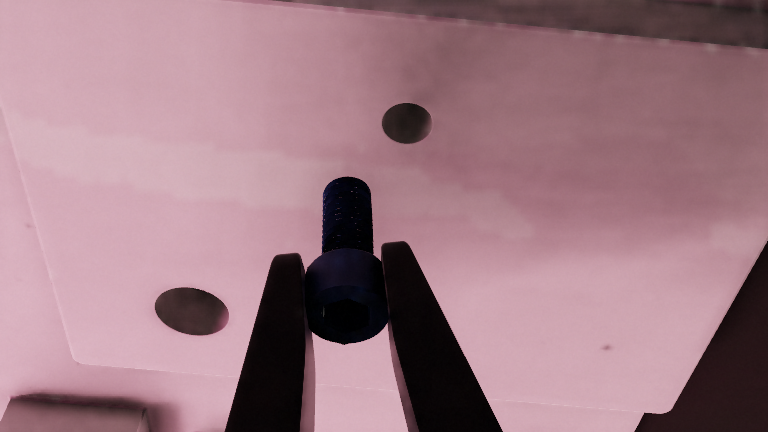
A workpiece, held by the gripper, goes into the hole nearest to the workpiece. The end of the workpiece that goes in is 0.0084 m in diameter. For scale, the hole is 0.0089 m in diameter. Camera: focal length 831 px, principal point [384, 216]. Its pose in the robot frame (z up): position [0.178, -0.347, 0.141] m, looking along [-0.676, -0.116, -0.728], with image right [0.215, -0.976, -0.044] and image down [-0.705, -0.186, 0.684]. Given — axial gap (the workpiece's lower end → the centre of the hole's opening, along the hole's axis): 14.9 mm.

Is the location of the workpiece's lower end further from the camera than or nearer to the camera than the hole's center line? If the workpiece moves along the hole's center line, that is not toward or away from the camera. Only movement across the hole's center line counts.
Further

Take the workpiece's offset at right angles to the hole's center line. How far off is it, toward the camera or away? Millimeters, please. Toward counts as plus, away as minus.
-4.6 mm

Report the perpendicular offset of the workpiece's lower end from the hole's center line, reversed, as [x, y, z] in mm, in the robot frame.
[6.0, -8.9, 0.0]
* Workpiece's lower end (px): [346, 193]
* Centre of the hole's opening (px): [407, 124]

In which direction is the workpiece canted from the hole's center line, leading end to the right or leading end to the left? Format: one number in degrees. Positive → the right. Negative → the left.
-4

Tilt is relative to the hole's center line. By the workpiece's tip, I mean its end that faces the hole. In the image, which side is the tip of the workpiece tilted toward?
Left

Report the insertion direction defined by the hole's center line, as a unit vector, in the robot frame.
[0.00, 0.00, -1.00]
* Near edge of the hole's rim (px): [409, 103]
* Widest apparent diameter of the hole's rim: 50 px
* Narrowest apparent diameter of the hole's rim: 40 px
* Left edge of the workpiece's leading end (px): [322, 192]

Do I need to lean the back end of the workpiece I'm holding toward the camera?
No.

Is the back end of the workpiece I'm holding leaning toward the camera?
Yes.
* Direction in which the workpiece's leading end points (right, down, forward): [-0.04, -0.65, 0.76]

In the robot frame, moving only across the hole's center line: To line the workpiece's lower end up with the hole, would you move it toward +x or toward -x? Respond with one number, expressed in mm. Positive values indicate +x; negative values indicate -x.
6.0
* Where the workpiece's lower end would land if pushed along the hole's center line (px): [353, 139]
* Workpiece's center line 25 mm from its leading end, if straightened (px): [334, 303]
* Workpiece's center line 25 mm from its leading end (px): [347, 298]
